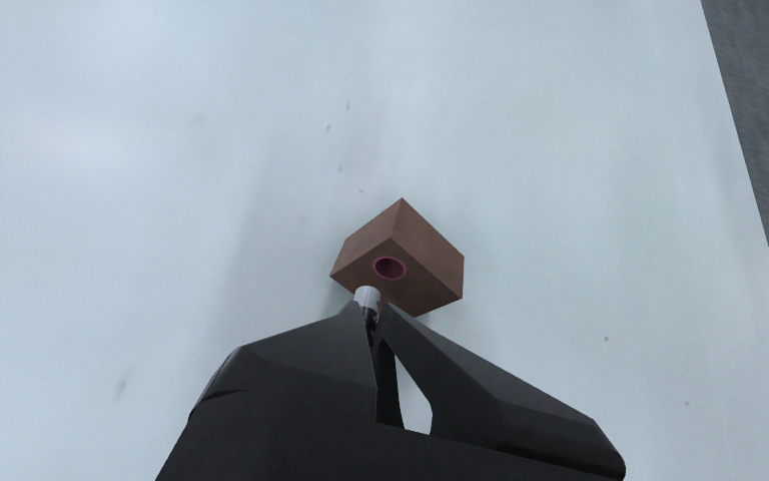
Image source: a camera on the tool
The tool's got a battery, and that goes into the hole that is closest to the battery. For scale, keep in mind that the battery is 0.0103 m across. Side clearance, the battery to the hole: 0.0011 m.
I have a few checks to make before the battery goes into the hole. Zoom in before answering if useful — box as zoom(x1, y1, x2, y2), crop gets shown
zoom(310, 230, 420, 340)
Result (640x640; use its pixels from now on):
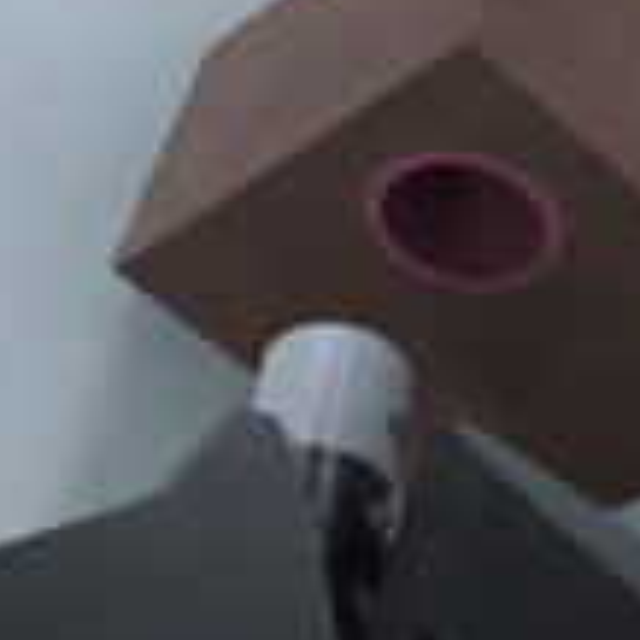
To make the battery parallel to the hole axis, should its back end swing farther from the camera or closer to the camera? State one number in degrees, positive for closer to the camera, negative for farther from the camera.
0
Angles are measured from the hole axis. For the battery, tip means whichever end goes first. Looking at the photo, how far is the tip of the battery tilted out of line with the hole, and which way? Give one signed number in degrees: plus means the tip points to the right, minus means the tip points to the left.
-6°
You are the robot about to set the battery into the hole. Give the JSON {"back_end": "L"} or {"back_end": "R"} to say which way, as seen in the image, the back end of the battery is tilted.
{"back_end": "R"}
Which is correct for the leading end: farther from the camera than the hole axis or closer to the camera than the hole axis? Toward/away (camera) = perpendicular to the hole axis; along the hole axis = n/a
farther
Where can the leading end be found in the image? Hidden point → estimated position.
(341,359)
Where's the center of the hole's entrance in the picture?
(463,222)
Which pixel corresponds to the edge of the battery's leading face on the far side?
(330,401)
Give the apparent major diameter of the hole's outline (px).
170
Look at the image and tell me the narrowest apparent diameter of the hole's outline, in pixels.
112
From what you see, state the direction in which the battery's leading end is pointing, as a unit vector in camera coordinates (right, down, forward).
[0.11, -0.69, 0.72]
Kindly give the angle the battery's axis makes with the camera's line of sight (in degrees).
53
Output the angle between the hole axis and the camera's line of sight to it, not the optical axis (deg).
48
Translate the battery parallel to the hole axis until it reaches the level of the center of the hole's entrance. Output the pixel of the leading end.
(384,221)
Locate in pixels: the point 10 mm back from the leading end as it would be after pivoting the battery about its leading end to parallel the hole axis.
(303,478)
